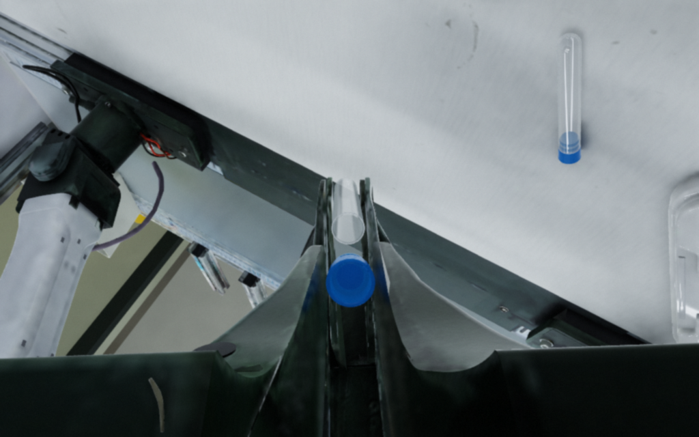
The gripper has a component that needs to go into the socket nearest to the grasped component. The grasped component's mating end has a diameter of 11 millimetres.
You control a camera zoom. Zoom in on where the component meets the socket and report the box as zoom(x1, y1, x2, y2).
zoom(280, 210, 430, 360)
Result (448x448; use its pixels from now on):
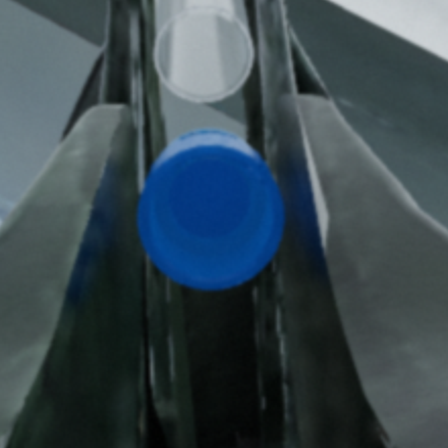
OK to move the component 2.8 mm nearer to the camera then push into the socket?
No. Swing the component's tail end 9.8° further from the camera, pivoting on its leading end. Then make that move, and slide it straight in.
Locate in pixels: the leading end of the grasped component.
x=208, y=181
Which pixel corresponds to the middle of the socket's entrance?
x=203, y=54
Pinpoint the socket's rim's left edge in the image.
x=156, y=57
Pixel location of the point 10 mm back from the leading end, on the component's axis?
x=209, y=202
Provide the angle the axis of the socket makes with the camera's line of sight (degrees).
16.1
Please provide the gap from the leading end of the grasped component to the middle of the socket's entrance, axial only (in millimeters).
35.2
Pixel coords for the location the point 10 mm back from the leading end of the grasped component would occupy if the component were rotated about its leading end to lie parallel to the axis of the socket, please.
x=210, y=220
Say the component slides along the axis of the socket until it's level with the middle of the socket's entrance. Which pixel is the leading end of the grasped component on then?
x=202, y=76
